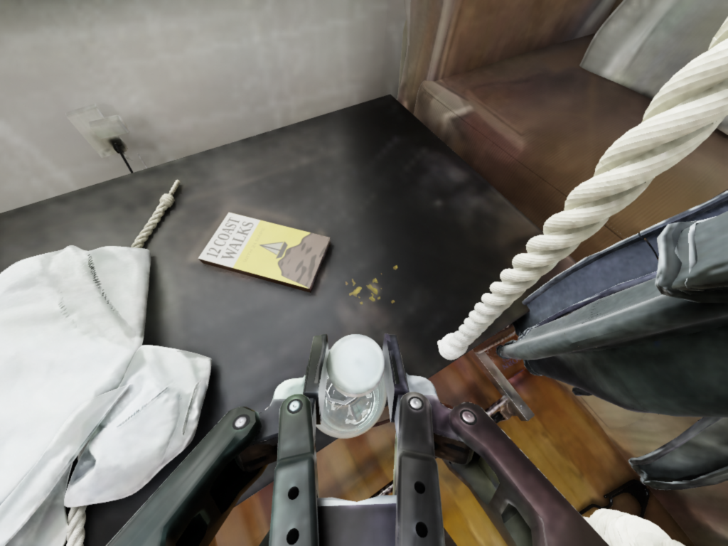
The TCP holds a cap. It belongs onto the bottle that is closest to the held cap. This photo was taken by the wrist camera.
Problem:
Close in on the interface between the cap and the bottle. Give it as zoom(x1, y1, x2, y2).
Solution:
zoom(280, 290, 420, 430)
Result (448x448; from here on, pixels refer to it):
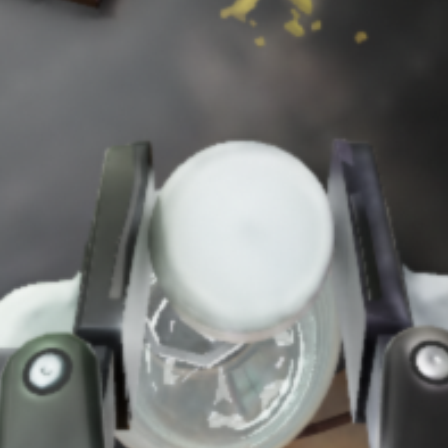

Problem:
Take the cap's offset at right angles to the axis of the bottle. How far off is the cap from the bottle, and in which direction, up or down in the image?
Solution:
5.6 mm up

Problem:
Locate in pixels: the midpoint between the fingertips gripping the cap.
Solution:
(242, 181)

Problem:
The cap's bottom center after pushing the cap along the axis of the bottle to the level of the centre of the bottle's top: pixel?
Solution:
(242, 253)

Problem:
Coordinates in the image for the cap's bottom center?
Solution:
(242, 247)

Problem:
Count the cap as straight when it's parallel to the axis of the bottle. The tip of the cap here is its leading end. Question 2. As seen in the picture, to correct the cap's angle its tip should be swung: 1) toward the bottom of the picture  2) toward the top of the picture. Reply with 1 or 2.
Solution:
2

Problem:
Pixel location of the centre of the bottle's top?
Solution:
(197, 287)
